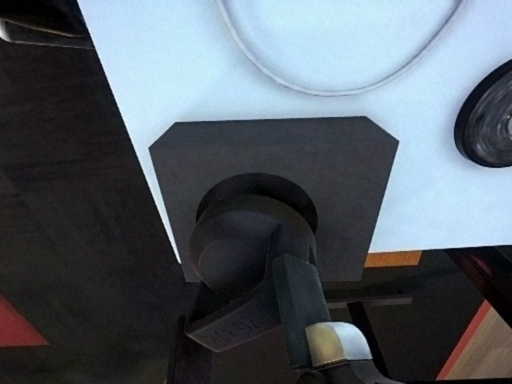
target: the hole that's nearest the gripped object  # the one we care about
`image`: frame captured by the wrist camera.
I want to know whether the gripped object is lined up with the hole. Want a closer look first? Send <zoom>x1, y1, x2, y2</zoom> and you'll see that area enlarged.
<zoom>100, 94, 390, 384</zoom>
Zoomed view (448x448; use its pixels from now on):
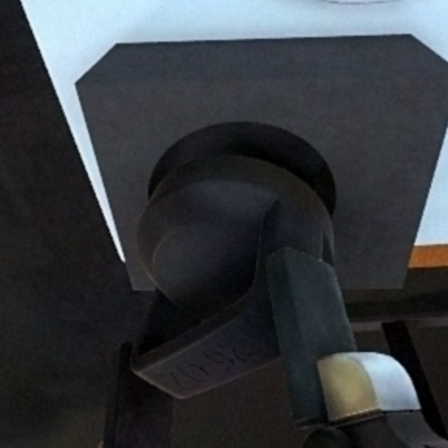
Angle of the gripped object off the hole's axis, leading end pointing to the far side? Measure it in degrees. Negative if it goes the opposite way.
-1
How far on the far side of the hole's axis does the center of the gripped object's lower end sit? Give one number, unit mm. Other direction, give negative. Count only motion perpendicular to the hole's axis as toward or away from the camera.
+6
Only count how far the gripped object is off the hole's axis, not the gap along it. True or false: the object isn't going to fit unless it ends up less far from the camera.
True
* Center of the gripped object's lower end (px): (238, 231)
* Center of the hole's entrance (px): (241, 204)
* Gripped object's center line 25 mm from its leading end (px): (226, 281)
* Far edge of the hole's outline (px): (239, 268)
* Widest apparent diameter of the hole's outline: 188 px
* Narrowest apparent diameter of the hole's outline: 146 px
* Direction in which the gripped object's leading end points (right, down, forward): [0.16, -0.54, 0.83]
